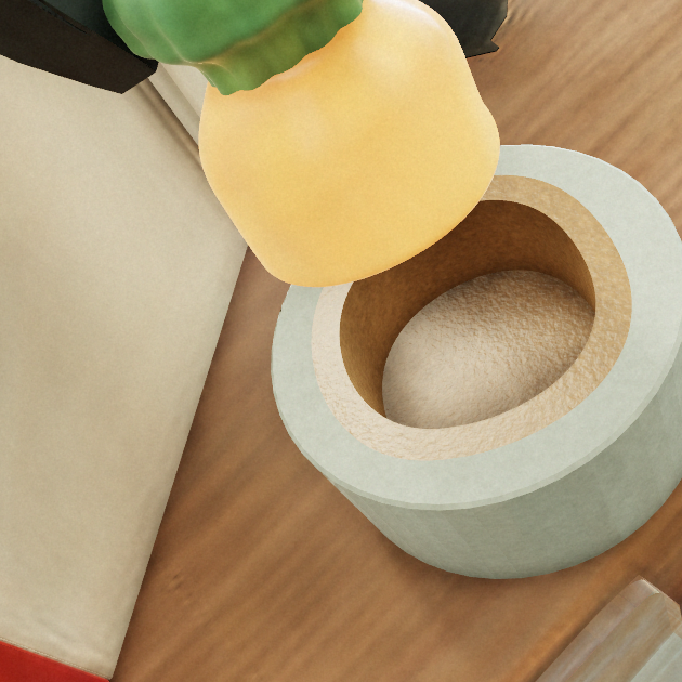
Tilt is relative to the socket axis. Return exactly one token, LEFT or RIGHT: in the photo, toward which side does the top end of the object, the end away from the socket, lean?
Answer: LEFT

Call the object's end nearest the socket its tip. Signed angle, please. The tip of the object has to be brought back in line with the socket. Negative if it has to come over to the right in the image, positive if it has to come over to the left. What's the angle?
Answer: 2°

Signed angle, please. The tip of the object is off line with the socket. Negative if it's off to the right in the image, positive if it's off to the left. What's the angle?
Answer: -2°

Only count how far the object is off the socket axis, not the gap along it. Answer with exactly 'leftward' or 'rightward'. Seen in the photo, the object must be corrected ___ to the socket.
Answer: rightward

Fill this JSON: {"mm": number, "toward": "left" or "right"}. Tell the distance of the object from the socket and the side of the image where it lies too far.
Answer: {"mm": 2.5, "toward": "left"}

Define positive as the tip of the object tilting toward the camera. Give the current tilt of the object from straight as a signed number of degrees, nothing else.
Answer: 9

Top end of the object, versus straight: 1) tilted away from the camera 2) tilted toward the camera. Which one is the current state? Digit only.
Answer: 1

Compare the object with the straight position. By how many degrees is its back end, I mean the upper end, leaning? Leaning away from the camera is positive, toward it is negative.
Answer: +9°

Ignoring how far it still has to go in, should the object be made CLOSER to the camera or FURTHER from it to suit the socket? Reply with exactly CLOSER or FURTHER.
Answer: CLOSER

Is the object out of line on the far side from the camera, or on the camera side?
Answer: On the far side from the camera, 7.5 mm.

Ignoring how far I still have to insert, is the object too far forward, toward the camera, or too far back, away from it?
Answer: It's too far back.
